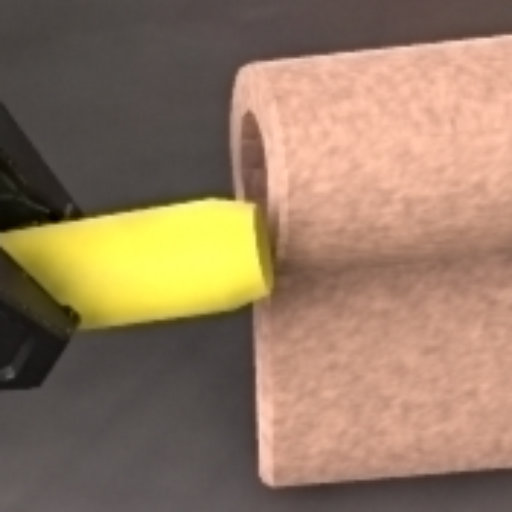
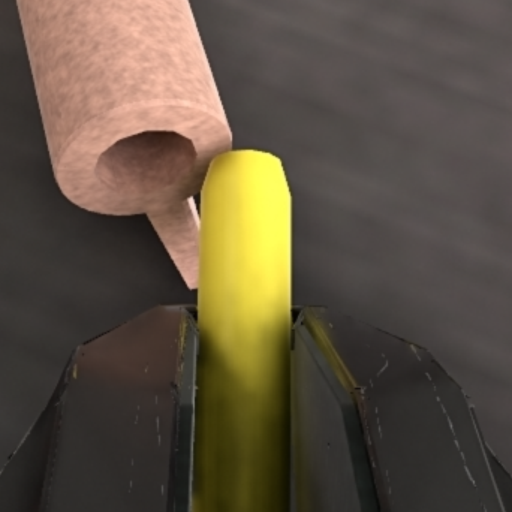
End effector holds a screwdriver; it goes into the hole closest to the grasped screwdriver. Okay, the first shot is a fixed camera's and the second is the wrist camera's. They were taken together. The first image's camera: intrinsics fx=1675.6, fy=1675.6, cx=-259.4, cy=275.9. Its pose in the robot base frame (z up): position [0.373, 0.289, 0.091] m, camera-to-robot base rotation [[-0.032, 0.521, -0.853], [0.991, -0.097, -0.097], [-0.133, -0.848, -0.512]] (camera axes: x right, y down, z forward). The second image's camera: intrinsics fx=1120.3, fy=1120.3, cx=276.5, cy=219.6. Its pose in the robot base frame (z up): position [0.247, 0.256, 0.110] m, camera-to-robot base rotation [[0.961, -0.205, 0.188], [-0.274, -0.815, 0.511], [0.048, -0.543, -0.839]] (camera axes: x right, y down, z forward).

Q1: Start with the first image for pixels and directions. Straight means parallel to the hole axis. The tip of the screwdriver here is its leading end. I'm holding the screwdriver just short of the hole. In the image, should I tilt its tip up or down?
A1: Down
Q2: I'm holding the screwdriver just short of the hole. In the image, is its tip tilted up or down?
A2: Up
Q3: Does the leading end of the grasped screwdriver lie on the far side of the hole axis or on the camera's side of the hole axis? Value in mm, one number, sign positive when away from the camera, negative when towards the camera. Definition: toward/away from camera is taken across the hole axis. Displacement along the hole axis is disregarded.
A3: -7.2
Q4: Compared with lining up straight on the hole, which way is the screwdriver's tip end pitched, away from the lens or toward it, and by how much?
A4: Toward the lens, 19.7°
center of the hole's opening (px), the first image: (253,171)
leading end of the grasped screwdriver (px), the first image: (263,248)
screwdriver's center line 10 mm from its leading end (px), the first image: (128,268)
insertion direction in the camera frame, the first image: [0.99, -0.10, -0.10]
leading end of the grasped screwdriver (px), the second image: (246,164)
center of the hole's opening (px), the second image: (146,163)
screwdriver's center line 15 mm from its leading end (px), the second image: (244,319)
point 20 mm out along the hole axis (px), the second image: (197,354)
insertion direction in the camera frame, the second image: [-0.27, -0.81, 0.51]
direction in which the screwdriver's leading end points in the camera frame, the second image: [0.00, -0.94, 0.34]
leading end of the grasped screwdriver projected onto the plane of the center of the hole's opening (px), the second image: (242,153)
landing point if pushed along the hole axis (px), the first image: (282,246)
